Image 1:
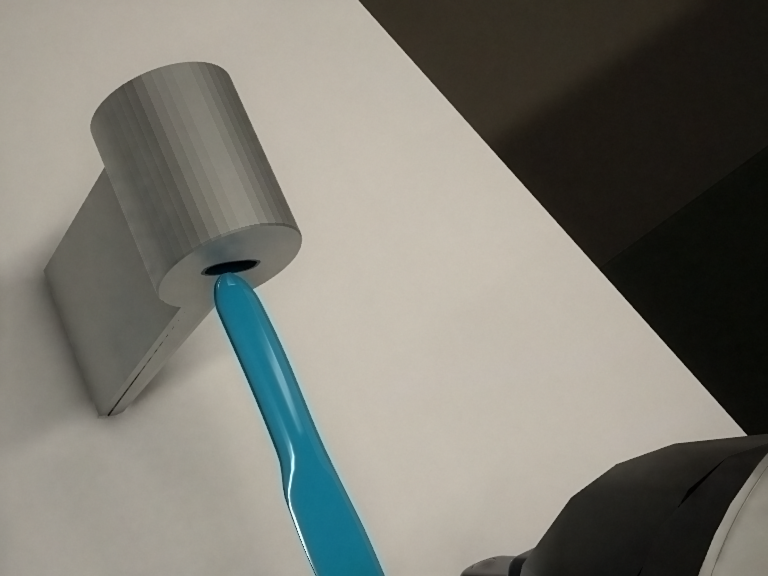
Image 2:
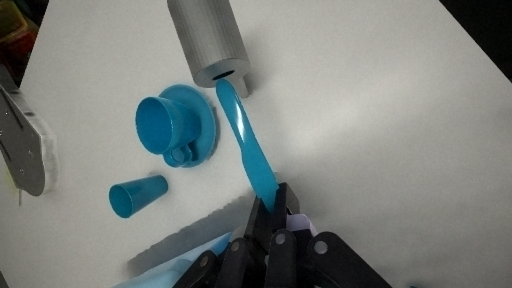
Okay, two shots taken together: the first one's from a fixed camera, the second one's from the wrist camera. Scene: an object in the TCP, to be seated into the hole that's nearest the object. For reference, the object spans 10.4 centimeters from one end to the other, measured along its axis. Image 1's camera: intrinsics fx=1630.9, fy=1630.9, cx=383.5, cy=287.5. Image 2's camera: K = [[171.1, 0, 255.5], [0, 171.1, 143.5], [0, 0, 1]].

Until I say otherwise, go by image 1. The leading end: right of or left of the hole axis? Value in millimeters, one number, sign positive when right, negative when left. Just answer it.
-1.9

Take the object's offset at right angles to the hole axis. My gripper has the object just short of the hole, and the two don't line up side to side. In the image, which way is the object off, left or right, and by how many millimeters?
Left, 1.9 mm

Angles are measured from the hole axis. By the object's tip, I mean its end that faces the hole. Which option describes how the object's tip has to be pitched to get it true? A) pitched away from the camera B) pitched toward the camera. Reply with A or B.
A

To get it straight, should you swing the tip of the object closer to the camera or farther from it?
farther

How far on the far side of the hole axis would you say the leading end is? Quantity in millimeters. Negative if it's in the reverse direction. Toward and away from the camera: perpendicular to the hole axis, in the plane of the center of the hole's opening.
-2.2
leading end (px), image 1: x=225, y=274
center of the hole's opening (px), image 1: x=231, y=267
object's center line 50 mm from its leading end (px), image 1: x=310, y=472
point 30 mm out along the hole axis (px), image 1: x=279, y=380
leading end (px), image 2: x=219, y=79
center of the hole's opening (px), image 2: x=223, y=75
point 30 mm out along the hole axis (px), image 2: x=239, y=121
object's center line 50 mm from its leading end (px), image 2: x=252, y=152
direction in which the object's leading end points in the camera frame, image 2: [-0.40, -0.91, -0.11]
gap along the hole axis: 2.0 mm
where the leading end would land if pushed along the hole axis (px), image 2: x=218, y=76
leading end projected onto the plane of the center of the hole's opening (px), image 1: x=221, y=267

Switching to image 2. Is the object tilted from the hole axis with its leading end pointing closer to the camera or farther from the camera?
closer

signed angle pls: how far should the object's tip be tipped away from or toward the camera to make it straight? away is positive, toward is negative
+4°
